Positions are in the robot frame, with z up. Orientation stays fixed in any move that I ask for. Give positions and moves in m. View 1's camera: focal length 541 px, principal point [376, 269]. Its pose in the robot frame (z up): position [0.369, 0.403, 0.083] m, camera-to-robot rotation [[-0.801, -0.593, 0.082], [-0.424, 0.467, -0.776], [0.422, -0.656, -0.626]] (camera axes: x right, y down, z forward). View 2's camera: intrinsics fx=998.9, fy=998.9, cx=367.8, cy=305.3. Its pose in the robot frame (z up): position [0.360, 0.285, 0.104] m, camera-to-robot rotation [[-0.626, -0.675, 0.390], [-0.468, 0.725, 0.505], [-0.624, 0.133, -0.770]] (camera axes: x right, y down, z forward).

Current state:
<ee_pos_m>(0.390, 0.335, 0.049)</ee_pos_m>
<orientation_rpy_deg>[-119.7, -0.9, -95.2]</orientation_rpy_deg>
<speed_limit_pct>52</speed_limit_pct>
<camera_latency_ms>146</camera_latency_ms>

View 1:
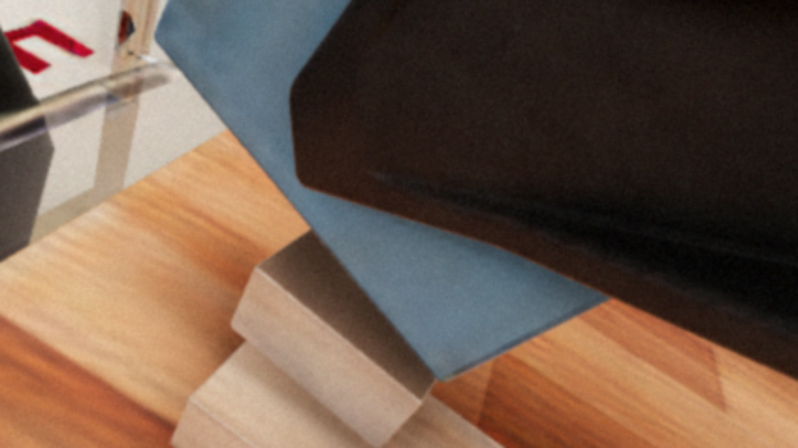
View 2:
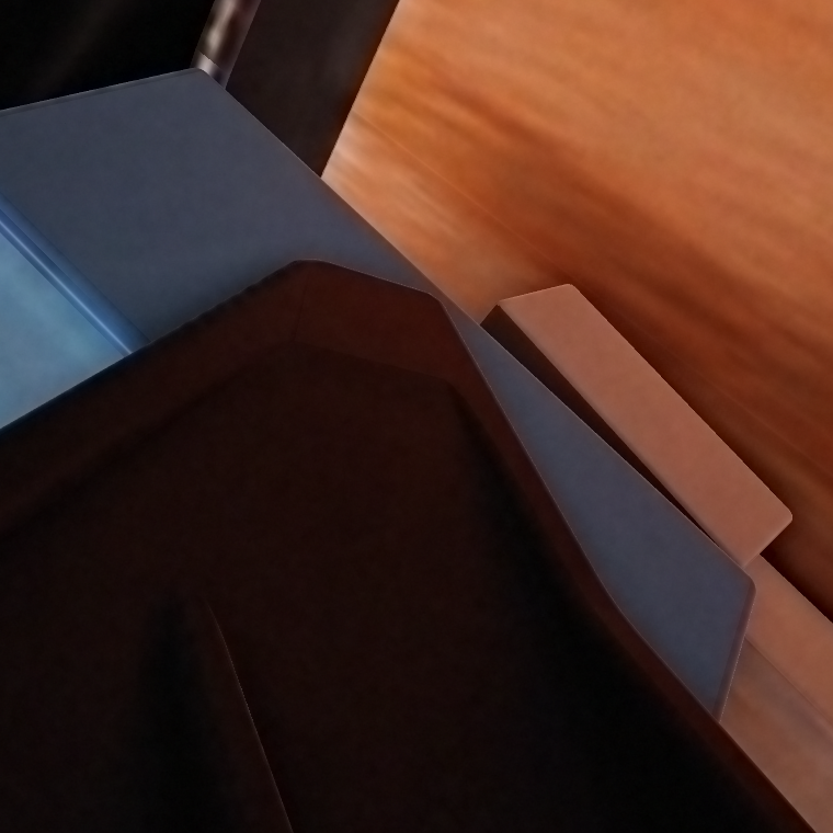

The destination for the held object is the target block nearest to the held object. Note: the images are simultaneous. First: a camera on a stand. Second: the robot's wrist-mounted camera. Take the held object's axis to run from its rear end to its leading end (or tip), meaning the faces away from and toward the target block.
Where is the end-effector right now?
(0.390, 0.335, 0.049)

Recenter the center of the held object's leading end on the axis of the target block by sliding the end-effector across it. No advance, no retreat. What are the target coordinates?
(0.377, 0.339, 0.049)
